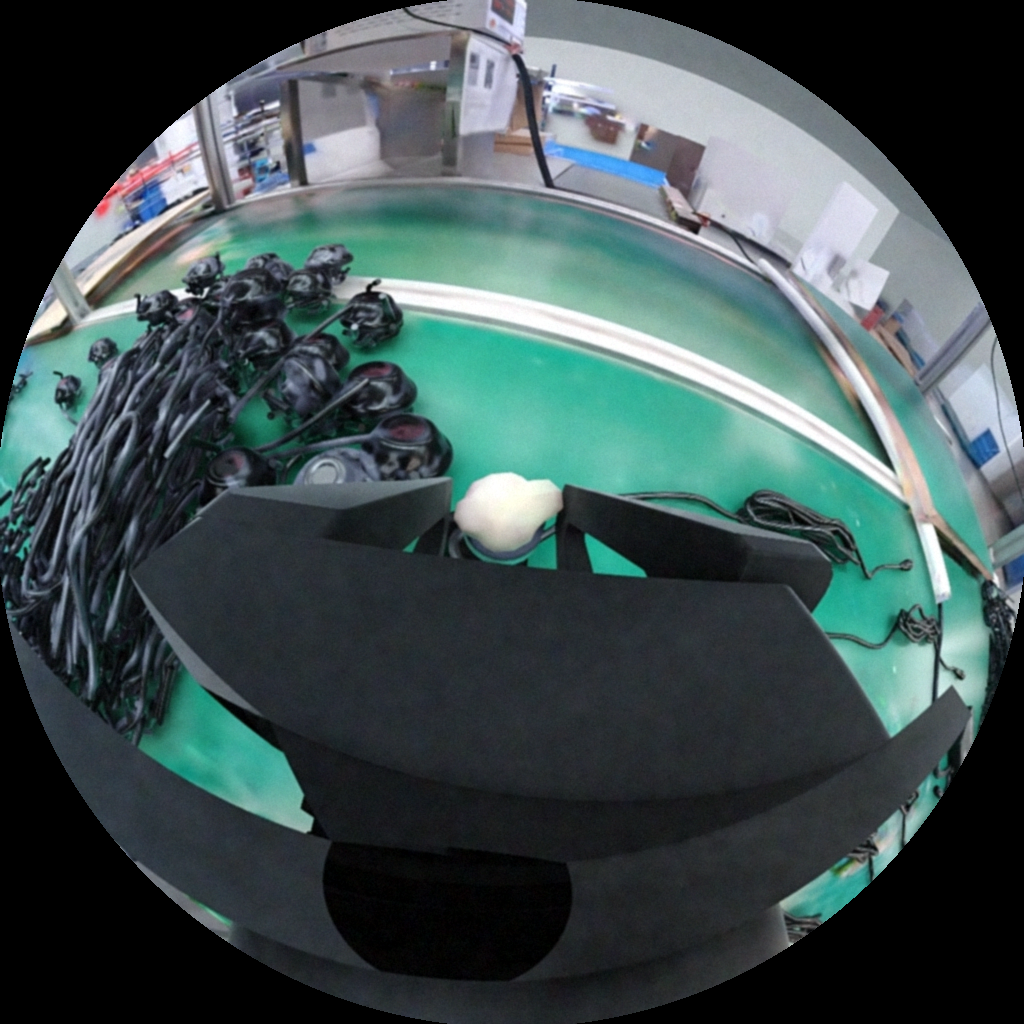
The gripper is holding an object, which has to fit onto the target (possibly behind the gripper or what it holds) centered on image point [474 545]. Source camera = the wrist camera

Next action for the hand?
Move the object 8 mm left and 3 mm closer to the camera. Then slide it straight on.
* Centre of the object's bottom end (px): (502, 526)
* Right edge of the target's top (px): (501, 549)
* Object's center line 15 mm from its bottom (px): (507, 506)
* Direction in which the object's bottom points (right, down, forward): [-0.11, 0.41, 0.90]
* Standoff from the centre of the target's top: 13 mm
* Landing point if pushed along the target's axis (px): (498, 542)
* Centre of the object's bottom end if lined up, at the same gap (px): (475, 530)
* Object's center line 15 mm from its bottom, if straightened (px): (507, 505)
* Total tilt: 1.0 deg
